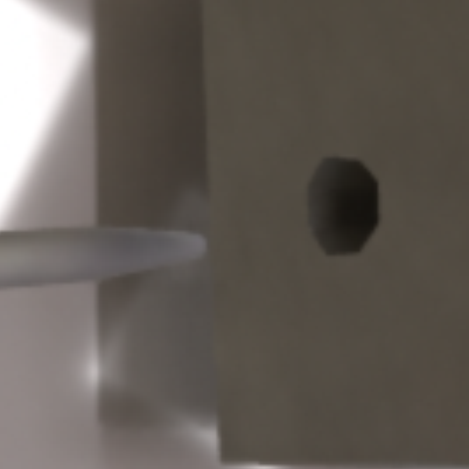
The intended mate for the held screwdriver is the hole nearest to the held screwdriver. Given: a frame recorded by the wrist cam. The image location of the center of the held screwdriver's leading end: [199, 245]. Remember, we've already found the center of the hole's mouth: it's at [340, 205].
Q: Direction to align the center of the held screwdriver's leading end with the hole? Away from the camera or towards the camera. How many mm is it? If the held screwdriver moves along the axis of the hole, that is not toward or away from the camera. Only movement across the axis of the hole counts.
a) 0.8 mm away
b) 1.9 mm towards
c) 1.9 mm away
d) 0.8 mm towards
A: c
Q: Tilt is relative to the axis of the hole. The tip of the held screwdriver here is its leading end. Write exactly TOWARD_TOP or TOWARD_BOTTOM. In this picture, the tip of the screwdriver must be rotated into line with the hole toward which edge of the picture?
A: TOWARD_BOTTOM
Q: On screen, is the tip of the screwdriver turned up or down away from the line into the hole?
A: up
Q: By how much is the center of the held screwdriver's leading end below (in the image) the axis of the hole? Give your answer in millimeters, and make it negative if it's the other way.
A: +4.7
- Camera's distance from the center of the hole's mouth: 28.8 cm
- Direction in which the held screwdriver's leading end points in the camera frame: [0.77, -0.05, 0.63]
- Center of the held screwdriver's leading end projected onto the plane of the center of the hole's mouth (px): [352, 245]
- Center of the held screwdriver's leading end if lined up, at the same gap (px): [188, 203]
